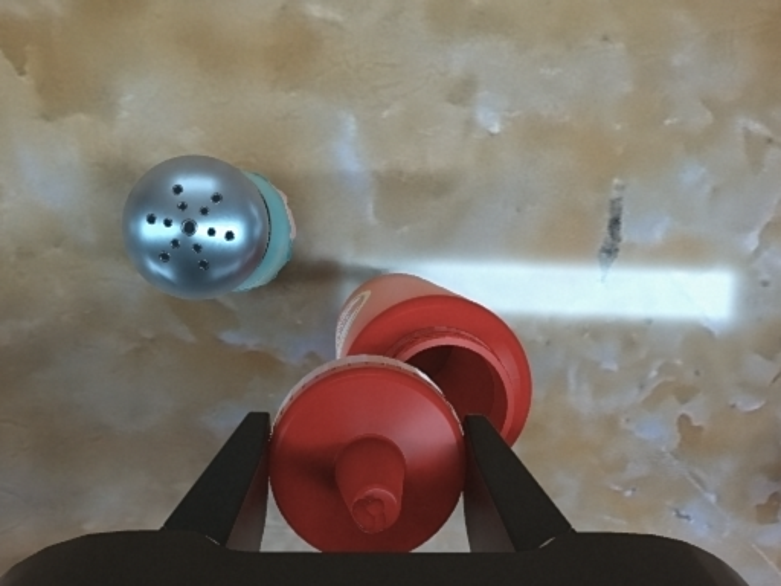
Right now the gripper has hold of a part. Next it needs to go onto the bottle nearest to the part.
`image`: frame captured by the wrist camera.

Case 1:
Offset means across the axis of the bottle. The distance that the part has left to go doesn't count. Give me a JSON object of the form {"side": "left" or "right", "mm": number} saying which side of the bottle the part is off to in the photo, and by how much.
{"side": "left", "mm": 18}

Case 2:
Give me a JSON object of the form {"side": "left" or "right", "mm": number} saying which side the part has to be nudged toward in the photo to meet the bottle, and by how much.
{"side": "right", "mm": 18}

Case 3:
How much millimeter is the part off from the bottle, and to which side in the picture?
18 mm to the left

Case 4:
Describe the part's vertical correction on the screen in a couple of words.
Move it up

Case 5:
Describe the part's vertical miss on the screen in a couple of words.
Too far down
